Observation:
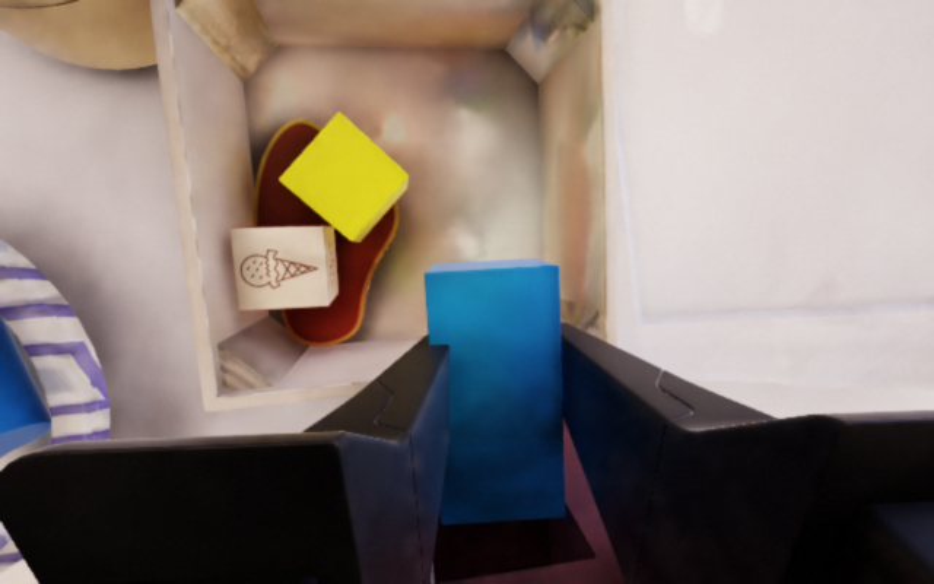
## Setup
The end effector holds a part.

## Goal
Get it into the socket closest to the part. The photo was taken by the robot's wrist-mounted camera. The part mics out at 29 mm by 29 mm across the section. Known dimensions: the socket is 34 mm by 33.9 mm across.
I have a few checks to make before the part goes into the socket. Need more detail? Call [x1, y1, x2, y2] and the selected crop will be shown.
[300, 90, 780, 570]
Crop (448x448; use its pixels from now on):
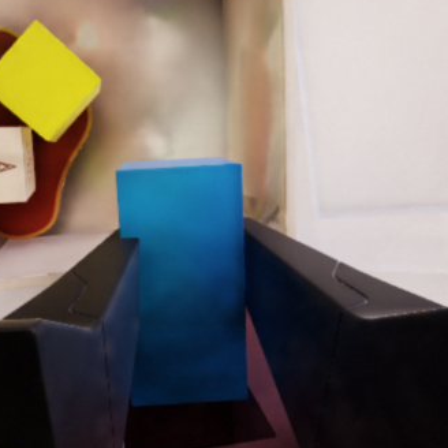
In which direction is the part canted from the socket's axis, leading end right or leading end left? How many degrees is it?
left, 1 deg
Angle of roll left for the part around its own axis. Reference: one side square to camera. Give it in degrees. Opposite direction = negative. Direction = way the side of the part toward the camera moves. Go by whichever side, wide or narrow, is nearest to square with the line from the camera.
-4
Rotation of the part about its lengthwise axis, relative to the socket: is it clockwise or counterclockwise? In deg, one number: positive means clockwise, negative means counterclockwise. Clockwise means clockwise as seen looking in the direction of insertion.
6
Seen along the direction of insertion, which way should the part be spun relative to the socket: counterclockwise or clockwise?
It should be spun counterclockwise.
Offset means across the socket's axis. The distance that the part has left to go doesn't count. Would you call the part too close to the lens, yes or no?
No
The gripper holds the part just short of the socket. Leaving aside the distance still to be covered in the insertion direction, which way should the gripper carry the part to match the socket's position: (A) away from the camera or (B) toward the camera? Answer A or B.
B
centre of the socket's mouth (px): (185, 397)
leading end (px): (184, 369)
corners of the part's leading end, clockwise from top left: (135, 345), (225, 339), (248, 400), (131, 407)
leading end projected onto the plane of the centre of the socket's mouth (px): (184, 371)
